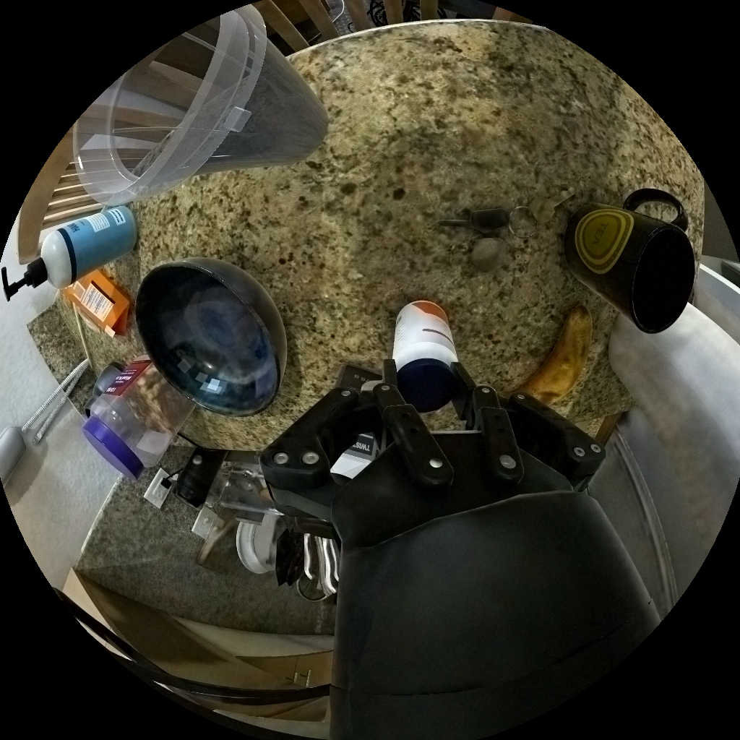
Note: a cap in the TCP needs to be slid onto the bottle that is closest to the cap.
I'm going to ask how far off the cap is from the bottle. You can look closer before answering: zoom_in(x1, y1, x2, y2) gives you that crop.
zoom_in(370, 330, 480, 440)
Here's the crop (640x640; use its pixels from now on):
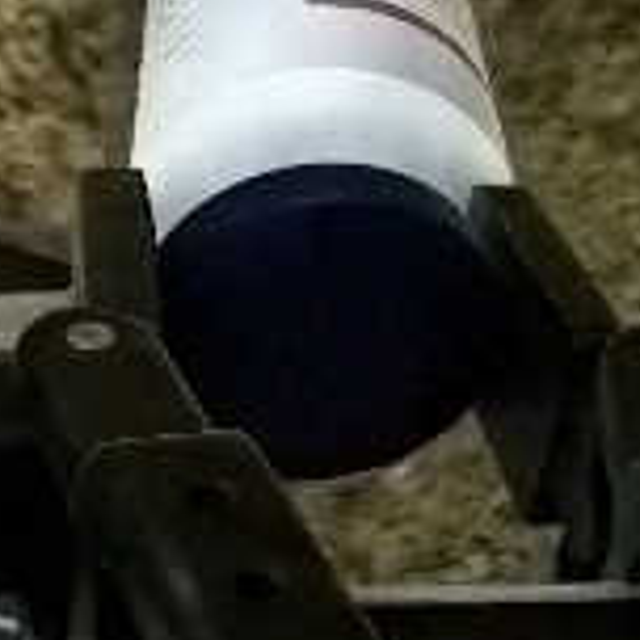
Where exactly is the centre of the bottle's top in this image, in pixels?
(330,379)
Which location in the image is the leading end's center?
(315,313)
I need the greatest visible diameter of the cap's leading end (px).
363 px
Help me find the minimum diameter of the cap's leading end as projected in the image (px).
279 px
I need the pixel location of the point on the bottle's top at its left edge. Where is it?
(183,386)
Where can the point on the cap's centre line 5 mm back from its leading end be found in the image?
(321,344)
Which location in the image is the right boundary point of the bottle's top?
(477,371)
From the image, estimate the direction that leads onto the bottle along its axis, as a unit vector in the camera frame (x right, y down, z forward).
[0.13, -0.61, 0.78]
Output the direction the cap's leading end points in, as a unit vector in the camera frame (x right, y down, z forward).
[0.03, -0.59, 0.80]
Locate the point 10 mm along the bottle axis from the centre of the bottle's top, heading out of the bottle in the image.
(333,443)
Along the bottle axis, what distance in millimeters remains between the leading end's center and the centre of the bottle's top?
3.6 mm
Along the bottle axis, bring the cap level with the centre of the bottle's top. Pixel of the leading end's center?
(314,291)
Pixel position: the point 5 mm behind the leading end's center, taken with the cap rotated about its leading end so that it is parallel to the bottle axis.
(316,344)
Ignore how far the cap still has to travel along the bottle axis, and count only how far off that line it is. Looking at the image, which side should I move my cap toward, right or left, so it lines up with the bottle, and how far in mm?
Right, 1.3 mm
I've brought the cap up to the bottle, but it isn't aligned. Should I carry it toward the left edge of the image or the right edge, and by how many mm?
The right edge, 1.3 mm
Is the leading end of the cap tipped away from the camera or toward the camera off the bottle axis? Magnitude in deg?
away, 0.5°
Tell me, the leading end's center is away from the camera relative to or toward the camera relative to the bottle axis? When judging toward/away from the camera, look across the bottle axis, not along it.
toward
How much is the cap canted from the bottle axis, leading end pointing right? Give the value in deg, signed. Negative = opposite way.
-5.5
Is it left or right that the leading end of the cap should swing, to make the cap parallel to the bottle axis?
right
